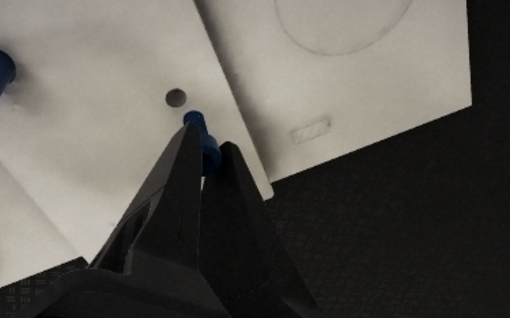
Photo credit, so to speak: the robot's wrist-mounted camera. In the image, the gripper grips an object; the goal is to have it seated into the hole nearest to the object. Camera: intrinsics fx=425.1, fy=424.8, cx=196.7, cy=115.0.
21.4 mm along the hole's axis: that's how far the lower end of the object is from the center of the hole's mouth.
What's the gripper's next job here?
Shift the object 5 mm left and 2 mm to the far side. Then push it straight in.
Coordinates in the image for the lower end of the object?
[193, 118]
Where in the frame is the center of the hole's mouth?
[176, 98]
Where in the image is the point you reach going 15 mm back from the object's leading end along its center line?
[198, 140]
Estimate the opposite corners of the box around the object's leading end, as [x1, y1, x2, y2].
[182, 109, 203, 128]
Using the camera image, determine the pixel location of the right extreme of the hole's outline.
[186, 96]
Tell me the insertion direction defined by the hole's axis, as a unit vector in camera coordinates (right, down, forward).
[-0.12, -0.51, 0.85]
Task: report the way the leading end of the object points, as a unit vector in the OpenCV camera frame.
[-0.12, -0.49, 0.86]
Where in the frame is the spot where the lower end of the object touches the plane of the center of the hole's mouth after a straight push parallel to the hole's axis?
[187, 92]
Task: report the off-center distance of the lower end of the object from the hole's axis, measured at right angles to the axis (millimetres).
6
